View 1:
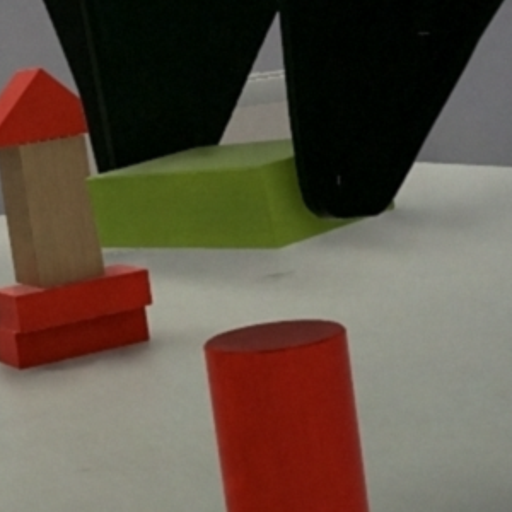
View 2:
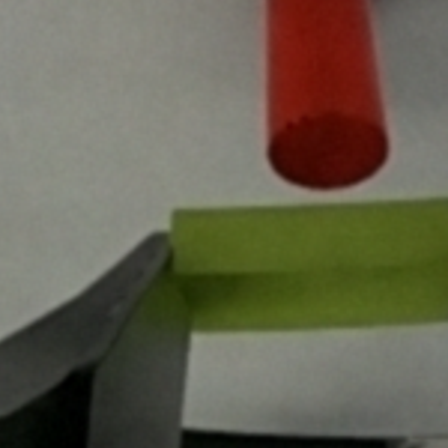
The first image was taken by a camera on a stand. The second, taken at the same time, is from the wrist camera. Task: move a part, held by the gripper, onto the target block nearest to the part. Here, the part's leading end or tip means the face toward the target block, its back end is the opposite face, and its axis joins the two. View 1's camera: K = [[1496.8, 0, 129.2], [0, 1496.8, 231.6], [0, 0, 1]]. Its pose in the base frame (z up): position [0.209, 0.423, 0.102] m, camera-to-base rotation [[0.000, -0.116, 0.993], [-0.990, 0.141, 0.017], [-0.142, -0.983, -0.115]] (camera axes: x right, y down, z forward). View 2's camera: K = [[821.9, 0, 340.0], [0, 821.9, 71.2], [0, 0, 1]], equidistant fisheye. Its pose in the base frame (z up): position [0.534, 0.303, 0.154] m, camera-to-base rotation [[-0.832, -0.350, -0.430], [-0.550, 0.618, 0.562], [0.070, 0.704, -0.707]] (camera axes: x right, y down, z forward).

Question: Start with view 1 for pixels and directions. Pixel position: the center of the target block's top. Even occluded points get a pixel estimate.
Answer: (274, 334)
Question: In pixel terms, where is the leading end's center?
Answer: (240, 230)
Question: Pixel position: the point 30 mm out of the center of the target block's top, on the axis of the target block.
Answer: (250, 161)
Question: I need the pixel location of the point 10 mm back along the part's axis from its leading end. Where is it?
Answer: (228, 173)
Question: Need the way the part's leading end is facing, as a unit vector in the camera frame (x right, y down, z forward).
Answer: [0.21, 0.97, 0.13]
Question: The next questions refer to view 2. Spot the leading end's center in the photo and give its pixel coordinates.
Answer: (318, 239)
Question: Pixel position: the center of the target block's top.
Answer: (328, 154)
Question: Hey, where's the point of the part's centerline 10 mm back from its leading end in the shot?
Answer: (320, 287)
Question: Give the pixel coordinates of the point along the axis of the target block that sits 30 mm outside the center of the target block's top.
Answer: (339, 286)
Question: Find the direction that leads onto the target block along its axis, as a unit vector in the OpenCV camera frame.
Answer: [-0.07, -0.70, 0.71]
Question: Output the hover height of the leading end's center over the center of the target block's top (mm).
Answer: 18.5
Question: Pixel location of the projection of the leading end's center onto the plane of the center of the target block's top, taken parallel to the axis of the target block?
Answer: (313, 161)
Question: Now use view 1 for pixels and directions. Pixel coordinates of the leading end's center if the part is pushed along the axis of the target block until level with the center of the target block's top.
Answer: (254, 335)
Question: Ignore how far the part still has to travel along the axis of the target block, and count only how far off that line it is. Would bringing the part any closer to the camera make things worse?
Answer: No
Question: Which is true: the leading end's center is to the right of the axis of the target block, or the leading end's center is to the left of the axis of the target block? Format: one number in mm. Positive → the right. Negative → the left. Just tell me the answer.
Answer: -3.3
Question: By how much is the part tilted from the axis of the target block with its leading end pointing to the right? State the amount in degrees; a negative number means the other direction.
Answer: +4
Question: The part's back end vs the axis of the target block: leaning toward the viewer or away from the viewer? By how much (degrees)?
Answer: 1 degree toward
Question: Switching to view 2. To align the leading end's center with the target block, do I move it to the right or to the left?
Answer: right
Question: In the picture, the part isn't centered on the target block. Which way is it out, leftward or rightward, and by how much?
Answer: Leftward, 3.1 mm
